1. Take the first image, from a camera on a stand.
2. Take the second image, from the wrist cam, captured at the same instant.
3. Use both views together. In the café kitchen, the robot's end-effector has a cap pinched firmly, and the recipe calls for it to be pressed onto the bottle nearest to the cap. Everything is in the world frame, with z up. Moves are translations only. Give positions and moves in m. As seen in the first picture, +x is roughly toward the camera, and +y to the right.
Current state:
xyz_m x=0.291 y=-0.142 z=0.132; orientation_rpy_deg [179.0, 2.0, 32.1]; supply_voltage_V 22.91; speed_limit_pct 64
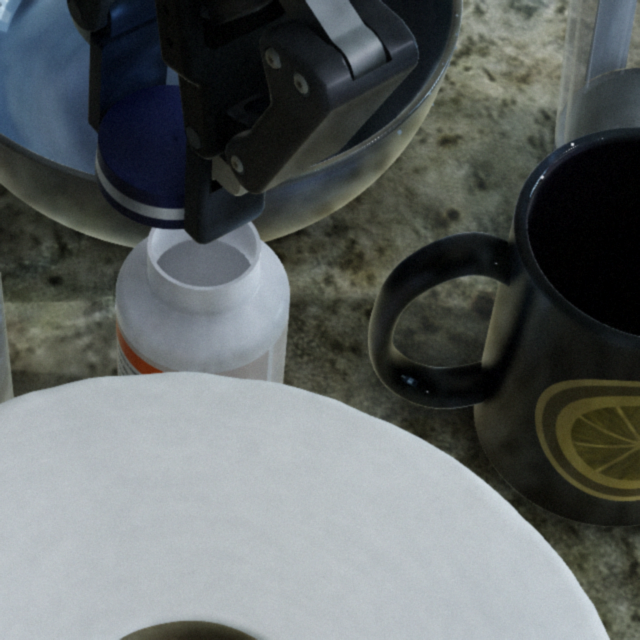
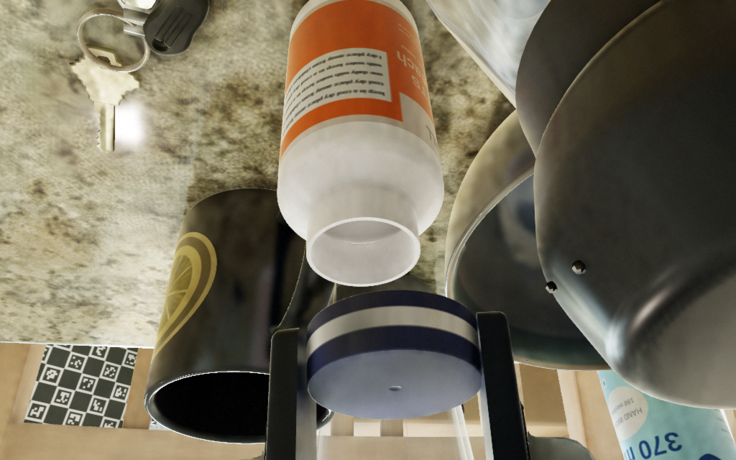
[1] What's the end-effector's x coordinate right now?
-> 0.291
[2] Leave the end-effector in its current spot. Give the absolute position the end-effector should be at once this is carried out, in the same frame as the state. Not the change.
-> x=0.291 y=-0.142 z=0.132
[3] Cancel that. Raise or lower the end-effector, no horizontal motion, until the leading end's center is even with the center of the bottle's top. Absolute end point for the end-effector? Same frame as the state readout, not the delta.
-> x=0.291 y=-0.142 z=0.103
